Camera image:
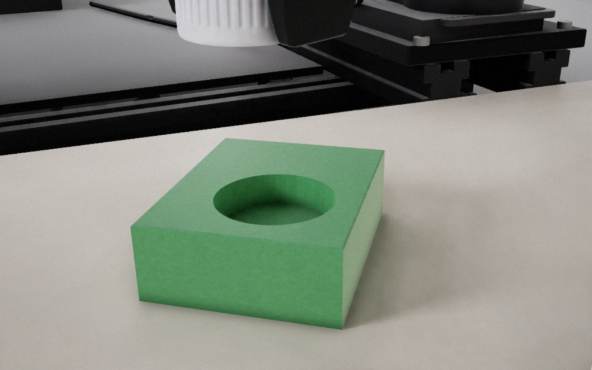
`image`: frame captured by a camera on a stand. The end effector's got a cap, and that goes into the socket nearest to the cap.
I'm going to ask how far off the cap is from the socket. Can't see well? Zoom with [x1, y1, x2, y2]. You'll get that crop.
[70, 0, 430, 360]
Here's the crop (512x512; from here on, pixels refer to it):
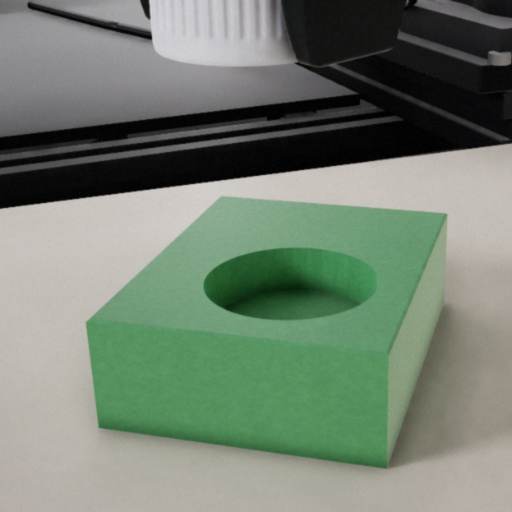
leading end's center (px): [250, 44]
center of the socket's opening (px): [291, 280]
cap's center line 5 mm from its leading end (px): [249, 17]
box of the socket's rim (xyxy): [204, 247, 378, 320]
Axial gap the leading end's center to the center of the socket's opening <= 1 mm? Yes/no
no
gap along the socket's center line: 5.24 cm
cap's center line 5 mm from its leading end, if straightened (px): [249, 16]
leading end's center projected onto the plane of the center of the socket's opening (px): [261, 298]
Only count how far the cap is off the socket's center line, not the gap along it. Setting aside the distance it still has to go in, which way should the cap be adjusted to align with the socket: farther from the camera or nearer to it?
Farther
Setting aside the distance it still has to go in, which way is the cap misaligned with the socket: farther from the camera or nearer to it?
Nearer
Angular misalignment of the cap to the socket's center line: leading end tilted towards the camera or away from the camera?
away
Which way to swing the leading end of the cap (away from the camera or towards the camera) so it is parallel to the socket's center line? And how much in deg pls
towards, 2°
